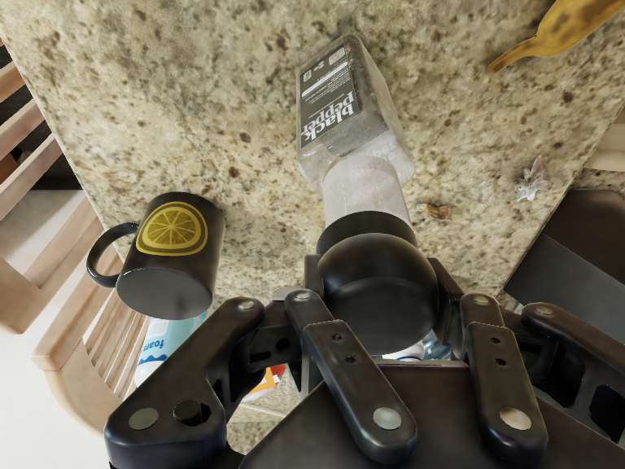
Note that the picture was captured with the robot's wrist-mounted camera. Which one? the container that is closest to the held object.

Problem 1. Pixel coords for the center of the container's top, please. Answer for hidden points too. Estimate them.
(370, 240)
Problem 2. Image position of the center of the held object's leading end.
(365, 251)
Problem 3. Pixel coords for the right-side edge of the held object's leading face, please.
(416, 243)
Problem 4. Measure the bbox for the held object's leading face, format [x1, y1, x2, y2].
[315, 210, 416, 286]
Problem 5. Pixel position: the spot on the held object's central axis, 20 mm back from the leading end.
(370, 281)
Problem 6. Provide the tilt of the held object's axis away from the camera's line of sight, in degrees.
42°
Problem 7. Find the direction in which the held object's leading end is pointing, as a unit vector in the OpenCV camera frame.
[0.00, -0.62, 0.78]
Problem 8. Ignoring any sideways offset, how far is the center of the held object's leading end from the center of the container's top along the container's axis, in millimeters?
6 mm
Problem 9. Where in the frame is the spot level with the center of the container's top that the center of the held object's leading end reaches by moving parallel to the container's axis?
(364, 242)
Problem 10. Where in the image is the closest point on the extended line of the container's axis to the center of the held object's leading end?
(371, 250)
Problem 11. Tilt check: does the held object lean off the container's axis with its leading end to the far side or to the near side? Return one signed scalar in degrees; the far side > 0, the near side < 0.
+9
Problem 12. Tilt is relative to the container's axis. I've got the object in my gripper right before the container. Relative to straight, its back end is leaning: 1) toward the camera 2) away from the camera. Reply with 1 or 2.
1
